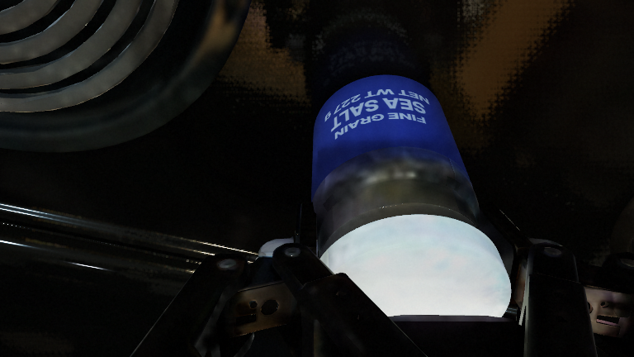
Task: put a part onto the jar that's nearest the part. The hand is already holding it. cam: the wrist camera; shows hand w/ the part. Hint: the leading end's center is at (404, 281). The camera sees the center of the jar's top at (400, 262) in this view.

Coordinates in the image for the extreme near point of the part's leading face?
(391, 215)
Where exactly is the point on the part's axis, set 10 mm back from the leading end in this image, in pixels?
(409, 306)
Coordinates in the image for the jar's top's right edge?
(485, 249)
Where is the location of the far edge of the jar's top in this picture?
(409, 306)
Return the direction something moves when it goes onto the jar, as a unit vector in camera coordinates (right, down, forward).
[0.00, -0.66, 0.75]
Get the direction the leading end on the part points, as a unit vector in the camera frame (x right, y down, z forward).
[0.00, -0.61, 0.79]
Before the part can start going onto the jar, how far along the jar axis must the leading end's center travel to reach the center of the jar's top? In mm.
5.1 mm
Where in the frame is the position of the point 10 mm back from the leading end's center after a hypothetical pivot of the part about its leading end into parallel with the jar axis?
(409, 307)
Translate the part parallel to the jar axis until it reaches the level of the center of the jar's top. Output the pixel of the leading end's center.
(402, 270)
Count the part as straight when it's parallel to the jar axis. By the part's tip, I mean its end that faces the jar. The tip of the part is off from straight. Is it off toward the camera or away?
away
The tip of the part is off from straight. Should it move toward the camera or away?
toward
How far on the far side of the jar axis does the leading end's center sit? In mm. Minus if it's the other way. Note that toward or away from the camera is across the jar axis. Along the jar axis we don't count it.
+4.7
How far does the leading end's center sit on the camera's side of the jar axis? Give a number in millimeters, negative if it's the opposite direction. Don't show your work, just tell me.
-4.7
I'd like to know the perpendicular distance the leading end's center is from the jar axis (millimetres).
4.7 mm
